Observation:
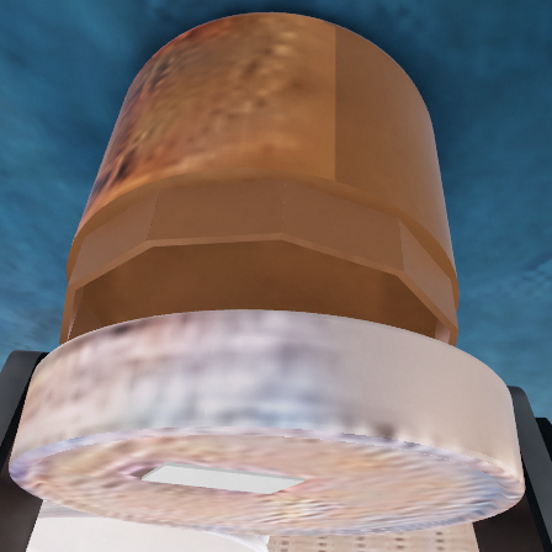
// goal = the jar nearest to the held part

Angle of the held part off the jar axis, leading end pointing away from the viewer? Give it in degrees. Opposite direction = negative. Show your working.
Leading end at (272, 418)
10 mm back along its center line: (269, 473)
If it were straight, that would be at (268, 471)
The difference has a component of 1.7 px away from the viewer
At about 1.86 px/mm, that's 1.7 / 1.86 = 0.9 mm
Its rear end leans asin(0.9 / 10) = 5° that way, so its leading end points toward the viewer
Answer: -5

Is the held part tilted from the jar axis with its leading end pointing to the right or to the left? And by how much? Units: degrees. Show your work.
Leading end at (272, 418)
10 mm back along its center line: (269, 473)
If it were straight, that would be at (268, 471)
The difference has a component of 1.2 px to the right
At about 5.67 px/mm, that's 1.2 / 5.67 = 0.2 mm
Its rear end leans asin(0.2 / 10) = 1° that way, so its leading end points to the left
Answer: left, 1 degree

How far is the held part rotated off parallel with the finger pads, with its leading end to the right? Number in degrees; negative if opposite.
0

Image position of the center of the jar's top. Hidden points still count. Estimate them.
(259, 364)

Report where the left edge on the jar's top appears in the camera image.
(62, 349)

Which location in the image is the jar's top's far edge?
(255, 437)

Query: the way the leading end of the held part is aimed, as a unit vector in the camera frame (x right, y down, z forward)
[0.03, -0.86, 0.52]

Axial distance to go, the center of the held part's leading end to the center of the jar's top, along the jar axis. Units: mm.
10.9 mm

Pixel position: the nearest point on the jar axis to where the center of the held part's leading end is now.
(254, 415)

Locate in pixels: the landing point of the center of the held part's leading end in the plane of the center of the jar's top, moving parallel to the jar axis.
(276, 366)

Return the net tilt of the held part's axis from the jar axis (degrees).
5 degrees
